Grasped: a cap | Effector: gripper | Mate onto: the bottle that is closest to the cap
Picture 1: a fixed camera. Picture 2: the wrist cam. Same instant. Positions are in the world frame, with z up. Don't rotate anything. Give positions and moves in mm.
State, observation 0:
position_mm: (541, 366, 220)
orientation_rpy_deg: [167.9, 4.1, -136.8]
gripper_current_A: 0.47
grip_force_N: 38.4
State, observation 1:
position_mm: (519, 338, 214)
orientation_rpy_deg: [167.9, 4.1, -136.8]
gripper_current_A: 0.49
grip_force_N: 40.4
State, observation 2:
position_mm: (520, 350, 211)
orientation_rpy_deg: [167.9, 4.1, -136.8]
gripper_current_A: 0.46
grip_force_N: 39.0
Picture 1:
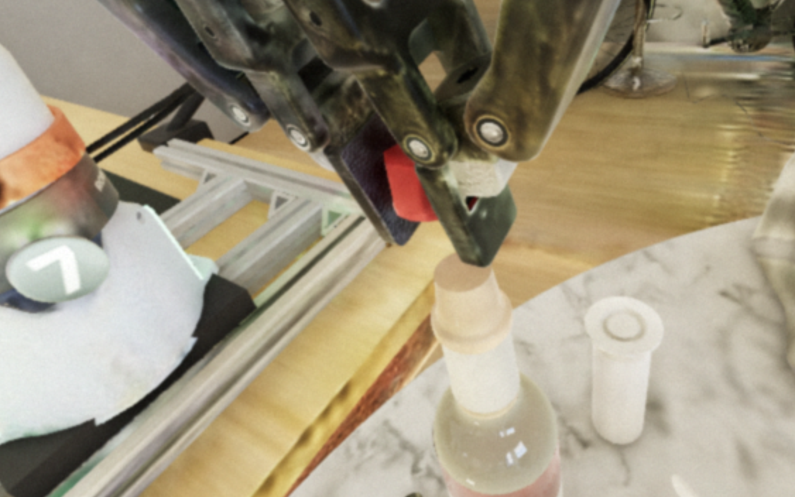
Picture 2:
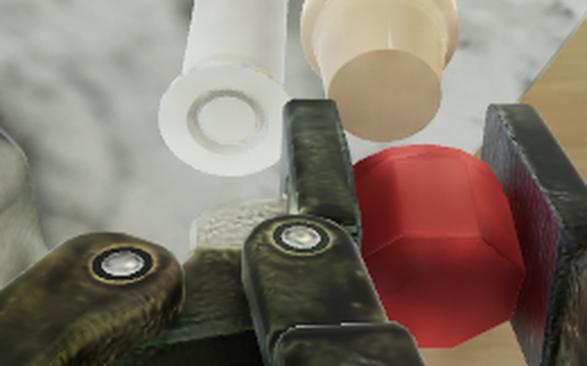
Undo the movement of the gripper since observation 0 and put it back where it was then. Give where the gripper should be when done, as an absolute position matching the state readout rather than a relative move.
(541, 366, 220)

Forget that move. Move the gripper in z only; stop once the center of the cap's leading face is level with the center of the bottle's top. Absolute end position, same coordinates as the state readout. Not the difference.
(520, 350, 185)

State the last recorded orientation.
[167.9, 4.1, -136.8]
